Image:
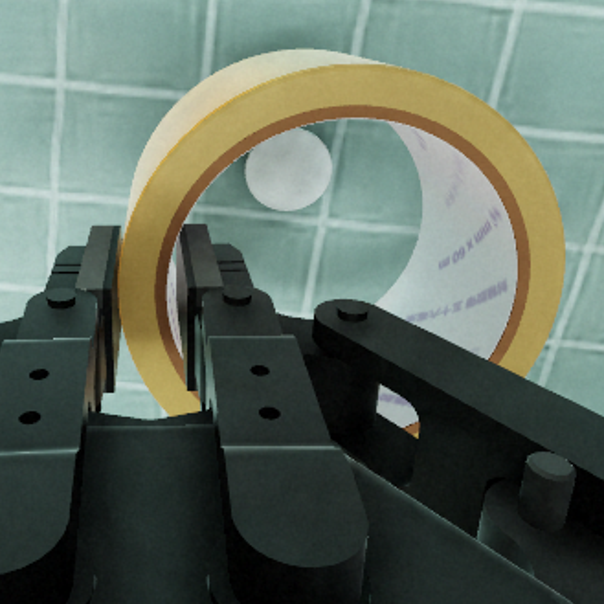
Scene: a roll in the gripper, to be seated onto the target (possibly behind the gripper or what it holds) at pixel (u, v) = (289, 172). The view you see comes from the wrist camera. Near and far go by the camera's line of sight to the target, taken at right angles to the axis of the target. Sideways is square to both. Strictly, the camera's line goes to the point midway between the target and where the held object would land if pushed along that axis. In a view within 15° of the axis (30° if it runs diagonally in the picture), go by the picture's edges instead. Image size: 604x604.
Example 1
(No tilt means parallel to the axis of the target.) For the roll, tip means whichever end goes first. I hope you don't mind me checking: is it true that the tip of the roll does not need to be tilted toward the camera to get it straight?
No

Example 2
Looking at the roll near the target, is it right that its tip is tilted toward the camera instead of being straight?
No

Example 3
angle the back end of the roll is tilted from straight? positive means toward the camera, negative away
+4°

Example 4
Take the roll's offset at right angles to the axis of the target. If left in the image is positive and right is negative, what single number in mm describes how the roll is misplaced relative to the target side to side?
+4.4 mm

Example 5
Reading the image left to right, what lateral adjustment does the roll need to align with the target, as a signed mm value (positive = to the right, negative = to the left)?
+4.4 mm

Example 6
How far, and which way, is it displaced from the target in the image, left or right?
4.4 mm left

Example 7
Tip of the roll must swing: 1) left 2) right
2

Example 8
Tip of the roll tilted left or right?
Left
